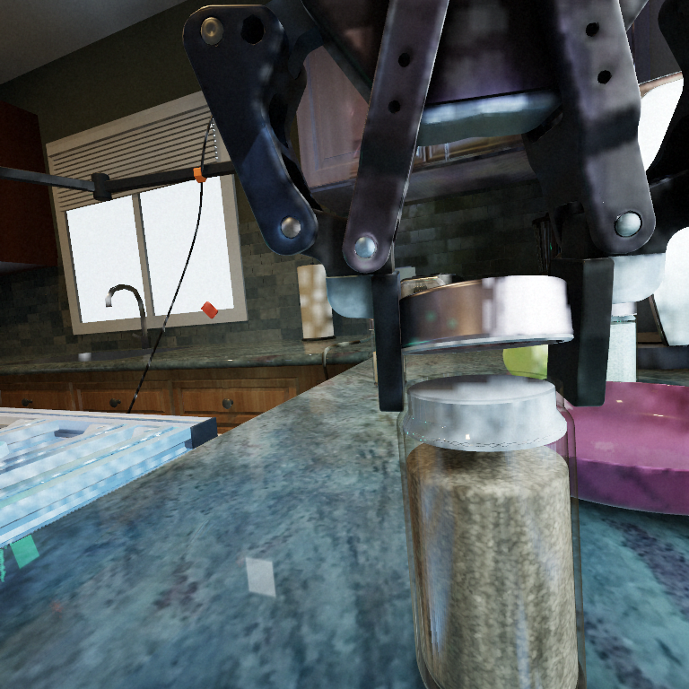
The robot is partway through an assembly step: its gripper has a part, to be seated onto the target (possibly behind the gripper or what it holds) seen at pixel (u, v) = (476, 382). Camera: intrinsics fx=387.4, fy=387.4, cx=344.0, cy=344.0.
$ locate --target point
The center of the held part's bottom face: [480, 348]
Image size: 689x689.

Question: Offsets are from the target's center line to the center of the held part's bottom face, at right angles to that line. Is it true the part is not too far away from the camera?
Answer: No
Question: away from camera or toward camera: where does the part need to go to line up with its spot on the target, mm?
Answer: toward camera, 5.2 mm
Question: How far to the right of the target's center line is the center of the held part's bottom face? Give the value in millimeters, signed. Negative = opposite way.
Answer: 1.4
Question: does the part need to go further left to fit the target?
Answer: yes
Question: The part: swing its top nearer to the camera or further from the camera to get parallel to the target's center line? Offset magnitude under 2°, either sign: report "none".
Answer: nearer
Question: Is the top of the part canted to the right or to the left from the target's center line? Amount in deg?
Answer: left, 2.3°
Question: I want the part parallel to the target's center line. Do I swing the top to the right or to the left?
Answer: right
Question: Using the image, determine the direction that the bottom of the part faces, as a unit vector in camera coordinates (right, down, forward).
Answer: [0.07, 0.99, -0.08]
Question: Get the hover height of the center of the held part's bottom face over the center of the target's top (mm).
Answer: 8.5 mm
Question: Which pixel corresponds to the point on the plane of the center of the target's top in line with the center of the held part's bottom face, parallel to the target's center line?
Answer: [482, 378]
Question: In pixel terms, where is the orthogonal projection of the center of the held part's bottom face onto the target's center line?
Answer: [475, 350]
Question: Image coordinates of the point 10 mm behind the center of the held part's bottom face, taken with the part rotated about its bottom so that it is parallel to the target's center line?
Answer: [478, 311]
